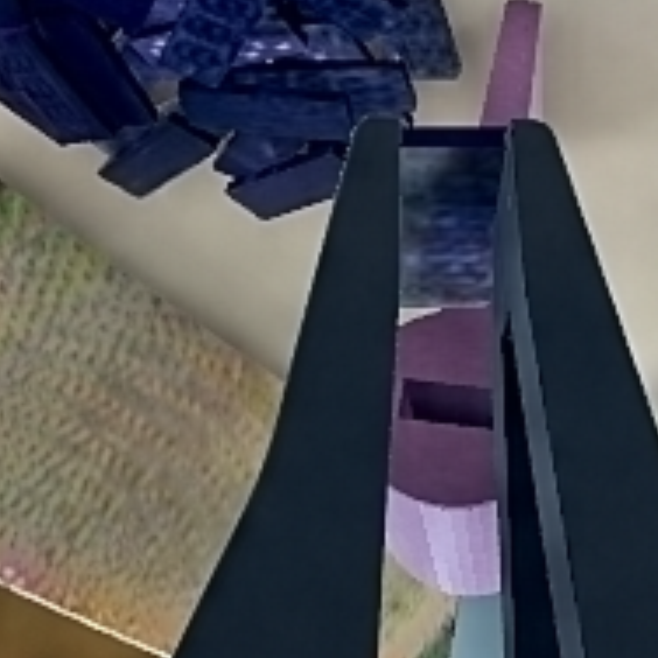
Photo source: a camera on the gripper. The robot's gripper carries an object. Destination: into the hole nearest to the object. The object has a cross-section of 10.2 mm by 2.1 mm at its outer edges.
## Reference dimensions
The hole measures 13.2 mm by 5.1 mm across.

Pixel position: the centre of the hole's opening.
[457, 404]

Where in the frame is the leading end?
[437, 298]

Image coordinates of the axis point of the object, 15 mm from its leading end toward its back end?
[444, 219]

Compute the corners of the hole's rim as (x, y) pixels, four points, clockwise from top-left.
[404, 378], [518, 391], [512, 431], [396, 417]

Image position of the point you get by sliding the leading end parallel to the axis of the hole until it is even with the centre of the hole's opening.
[450, 391]

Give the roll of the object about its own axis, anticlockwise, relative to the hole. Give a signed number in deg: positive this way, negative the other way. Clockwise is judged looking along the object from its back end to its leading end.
11.6

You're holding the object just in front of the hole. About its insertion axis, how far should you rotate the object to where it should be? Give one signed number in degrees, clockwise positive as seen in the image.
+11.6°

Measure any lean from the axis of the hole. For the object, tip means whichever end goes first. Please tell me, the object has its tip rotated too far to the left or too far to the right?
Too far to the left.

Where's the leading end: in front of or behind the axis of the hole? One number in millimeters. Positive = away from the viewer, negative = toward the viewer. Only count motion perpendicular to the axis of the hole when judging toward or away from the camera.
1.7

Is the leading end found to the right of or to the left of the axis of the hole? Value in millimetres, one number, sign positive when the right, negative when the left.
-0.6

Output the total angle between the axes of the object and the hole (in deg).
6.3
